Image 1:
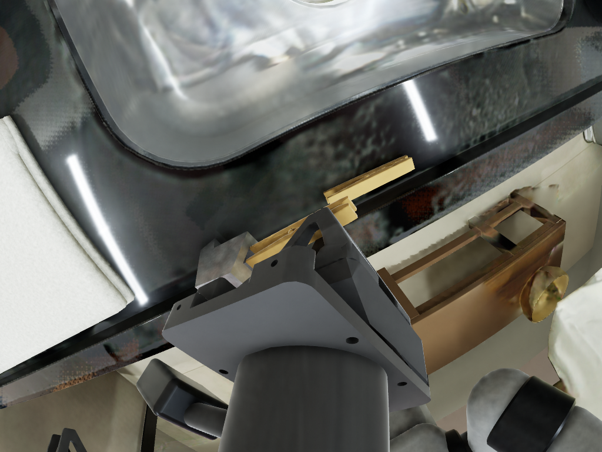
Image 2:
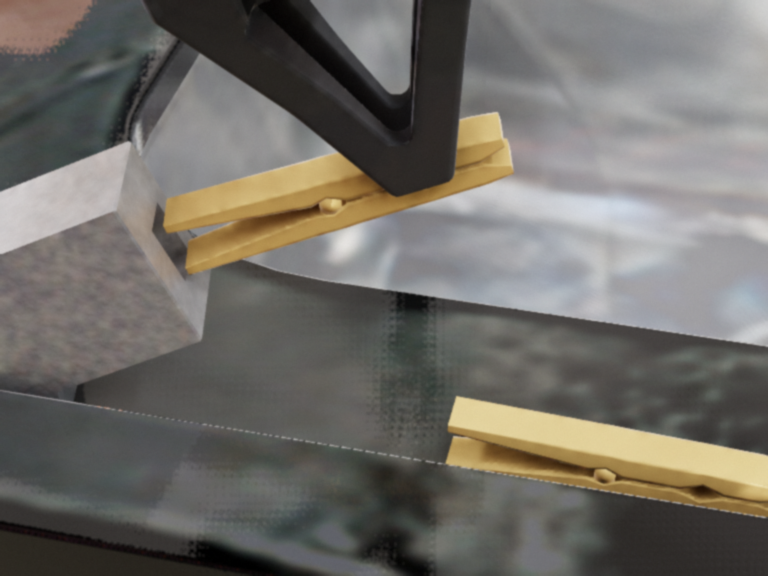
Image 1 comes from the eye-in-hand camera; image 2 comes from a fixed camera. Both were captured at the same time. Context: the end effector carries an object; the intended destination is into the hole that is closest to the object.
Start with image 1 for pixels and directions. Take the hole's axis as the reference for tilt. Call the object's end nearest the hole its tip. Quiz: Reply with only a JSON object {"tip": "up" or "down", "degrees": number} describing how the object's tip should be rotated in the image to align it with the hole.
{"tip": "up", "degrees": 4}
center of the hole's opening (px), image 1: x=251, y=259

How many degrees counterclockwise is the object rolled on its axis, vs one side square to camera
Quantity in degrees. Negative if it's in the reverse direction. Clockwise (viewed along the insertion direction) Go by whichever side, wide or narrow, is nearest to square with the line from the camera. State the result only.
+33

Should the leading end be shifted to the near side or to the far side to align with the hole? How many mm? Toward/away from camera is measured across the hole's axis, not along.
1 mm to the far side
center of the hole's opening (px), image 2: x=171, y=242
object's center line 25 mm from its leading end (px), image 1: x=281, y=244
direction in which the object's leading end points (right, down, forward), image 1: [-0.80, 0.43, 0.42]
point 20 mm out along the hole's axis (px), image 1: x=273, y=250

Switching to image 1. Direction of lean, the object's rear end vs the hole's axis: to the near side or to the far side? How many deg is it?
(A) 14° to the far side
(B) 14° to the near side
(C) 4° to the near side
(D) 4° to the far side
D

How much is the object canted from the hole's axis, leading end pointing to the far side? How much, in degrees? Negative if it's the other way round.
-4
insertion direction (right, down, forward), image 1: [-0.80, 0.36, 0.49]
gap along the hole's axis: 2 mm

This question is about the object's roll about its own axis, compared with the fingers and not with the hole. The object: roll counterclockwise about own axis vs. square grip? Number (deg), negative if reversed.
+2
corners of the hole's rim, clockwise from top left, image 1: x=249, y=246, x=259, y=256, x=254, y=273, x=243, y=263
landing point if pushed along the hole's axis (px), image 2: x=170, y=239
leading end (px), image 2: x=178, y=237

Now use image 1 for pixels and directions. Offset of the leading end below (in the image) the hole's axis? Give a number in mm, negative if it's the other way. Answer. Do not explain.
0
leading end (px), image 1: x=252, y=258
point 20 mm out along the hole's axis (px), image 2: x=249, y=213
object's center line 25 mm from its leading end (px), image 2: x=279, y=207
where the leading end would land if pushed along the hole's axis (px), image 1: x=251, y=259

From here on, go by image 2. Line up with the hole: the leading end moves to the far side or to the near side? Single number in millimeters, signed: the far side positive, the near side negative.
0

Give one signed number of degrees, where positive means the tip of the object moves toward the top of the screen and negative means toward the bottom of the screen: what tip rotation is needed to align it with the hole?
-4

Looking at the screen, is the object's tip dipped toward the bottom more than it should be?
No
